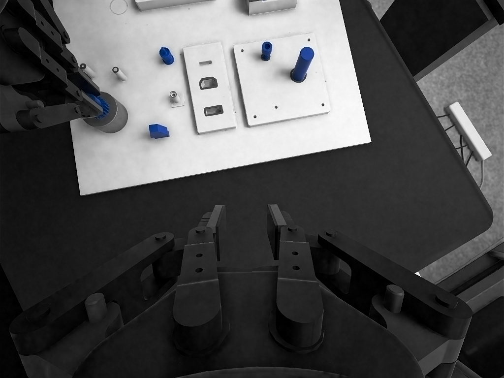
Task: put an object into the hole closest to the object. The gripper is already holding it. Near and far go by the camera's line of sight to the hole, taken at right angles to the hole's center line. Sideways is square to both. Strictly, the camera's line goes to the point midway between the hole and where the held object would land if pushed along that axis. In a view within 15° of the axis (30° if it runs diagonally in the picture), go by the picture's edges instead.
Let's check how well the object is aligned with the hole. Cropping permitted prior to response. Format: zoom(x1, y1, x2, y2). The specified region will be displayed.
zoom(60, 60, 160, 160)
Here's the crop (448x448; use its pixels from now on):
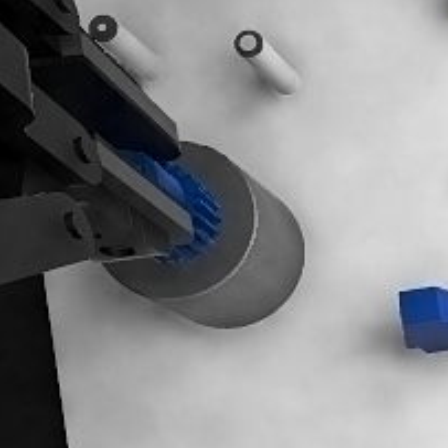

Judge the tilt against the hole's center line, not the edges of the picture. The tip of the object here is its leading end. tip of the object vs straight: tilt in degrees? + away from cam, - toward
+4°

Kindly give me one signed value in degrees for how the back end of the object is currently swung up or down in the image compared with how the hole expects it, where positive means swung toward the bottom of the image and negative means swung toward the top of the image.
-5°

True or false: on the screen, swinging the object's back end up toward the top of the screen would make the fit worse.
True

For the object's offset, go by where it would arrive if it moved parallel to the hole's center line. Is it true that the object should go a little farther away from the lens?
Yes

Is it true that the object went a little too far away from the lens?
No

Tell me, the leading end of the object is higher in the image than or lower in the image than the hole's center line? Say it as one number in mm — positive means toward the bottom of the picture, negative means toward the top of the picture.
+0.2

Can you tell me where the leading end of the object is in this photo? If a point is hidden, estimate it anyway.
[174, 221]

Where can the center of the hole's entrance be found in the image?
[172, 218]

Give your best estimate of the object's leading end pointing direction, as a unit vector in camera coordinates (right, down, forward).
[-0.13, 0.09, 0.99]

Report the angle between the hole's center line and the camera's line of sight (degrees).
39 deg

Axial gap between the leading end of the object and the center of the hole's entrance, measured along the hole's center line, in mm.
13.1 mm

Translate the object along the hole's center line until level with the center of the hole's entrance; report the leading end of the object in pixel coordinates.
[207, 242]

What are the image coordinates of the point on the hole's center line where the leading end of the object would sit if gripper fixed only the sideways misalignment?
[137, 196]
